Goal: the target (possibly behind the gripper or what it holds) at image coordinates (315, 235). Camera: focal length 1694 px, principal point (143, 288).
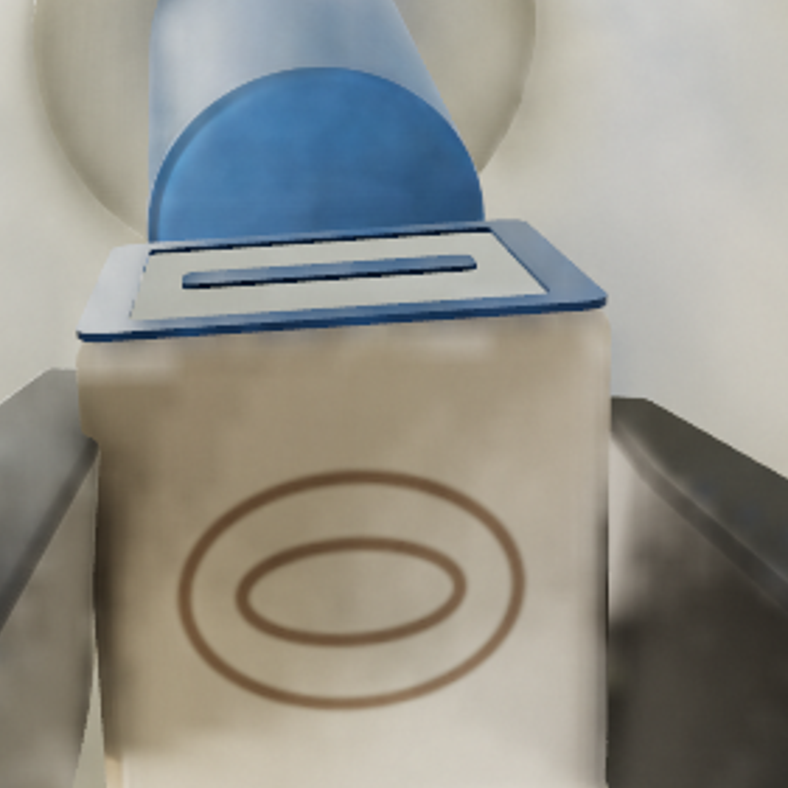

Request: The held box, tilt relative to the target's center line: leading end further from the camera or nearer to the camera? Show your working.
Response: Leading end at (323, 436)
20 mm back along its center line: (350, 542)
If it were straight, that would be at (353, 591)
The difference has a component of 45.8 px nearer to the camera
At about 13.7 px/mm, that's 45.8 / 13.7 = 3.3 mm
Its rear end leans asin(3.3 / 20) = 9° that way, so its leading end points further from the camera
So: Further
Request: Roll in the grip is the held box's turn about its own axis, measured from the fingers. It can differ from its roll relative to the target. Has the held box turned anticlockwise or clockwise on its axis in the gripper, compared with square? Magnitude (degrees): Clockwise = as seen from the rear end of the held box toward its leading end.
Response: Anticlockwise, 6°
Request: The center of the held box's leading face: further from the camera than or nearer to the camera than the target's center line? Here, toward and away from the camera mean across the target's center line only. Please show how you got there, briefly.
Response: Leading end at (323, 436), target at (315, 235)
Gap along the axis ≈ 28.0 mm
Pushed straight on, it lands at (294, 282)
Its miss has a component of 41.3 px further from the camera
Scale that way ≈ 10.5 px/mm
Offset = 41.3 / 10.5 = 3.9 mm
So: Further
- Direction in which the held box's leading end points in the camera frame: [0.02, -0.24, 0.97]
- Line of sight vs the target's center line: 23°
